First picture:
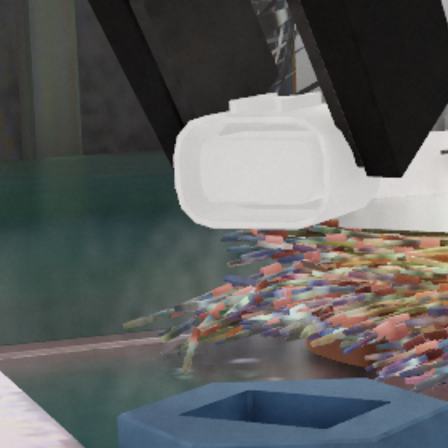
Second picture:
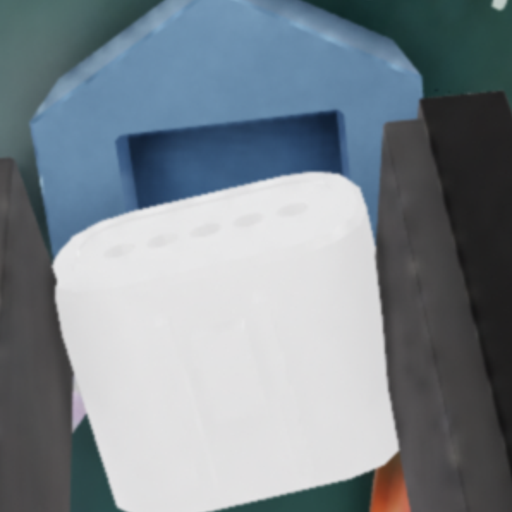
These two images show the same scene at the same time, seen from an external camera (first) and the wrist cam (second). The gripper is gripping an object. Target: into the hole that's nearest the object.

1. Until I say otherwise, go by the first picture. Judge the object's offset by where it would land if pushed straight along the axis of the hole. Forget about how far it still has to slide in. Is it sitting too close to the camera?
No
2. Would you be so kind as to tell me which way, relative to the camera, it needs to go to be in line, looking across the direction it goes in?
Toward the camera
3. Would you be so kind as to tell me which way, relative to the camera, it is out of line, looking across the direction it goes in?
Away from the camera
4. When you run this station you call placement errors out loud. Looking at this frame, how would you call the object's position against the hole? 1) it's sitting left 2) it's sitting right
2
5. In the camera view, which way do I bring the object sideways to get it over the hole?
To the left
